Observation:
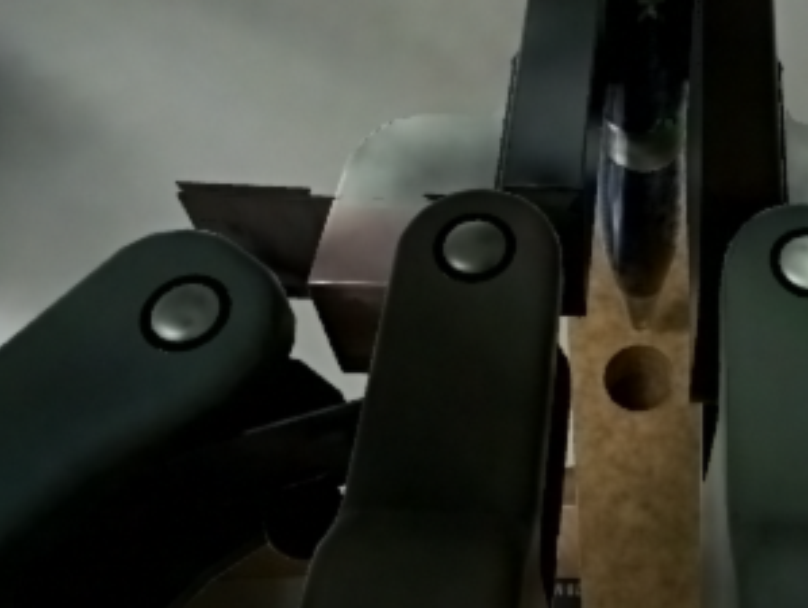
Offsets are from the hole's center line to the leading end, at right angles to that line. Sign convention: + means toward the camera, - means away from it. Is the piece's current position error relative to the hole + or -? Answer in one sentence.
The error is -.
